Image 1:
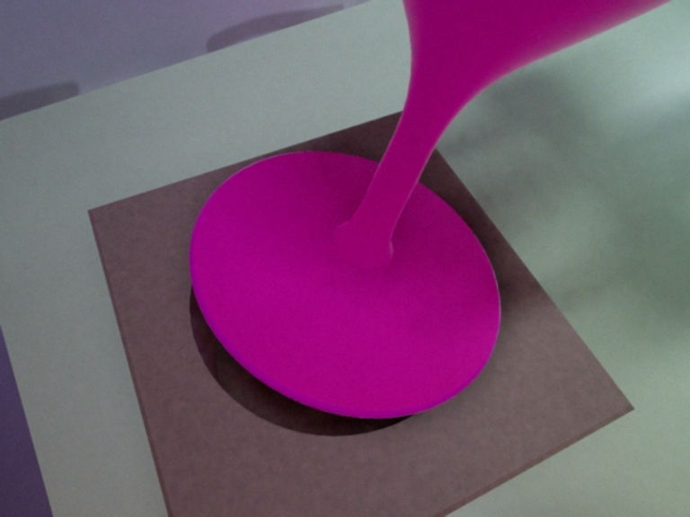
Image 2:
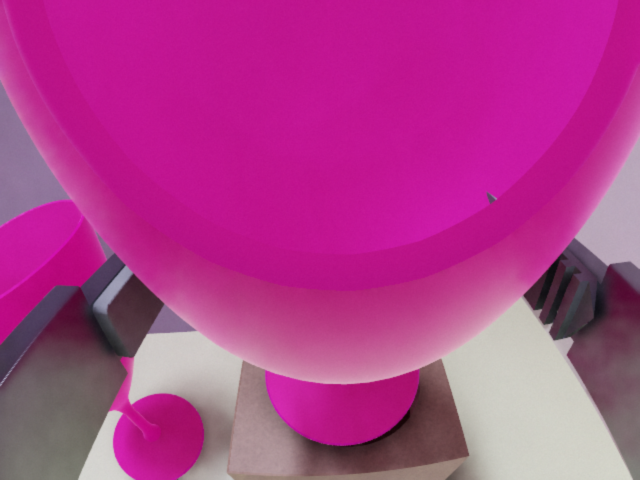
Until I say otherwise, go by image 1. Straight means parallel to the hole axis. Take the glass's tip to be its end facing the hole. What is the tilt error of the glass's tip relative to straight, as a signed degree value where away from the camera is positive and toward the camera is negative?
-7°

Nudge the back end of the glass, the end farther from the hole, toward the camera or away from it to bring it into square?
Toward the camera

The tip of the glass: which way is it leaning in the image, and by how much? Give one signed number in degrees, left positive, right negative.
14°

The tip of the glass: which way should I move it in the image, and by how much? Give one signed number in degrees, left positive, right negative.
-14°

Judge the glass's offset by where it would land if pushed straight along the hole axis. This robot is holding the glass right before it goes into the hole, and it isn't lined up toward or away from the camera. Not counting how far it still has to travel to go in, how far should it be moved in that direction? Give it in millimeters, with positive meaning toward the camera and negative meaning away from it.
-1 mm

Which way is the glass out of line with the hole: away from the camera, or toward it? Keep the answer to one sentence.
It is out of line toward the camera.

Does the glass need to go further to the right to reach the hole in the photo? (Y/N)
N
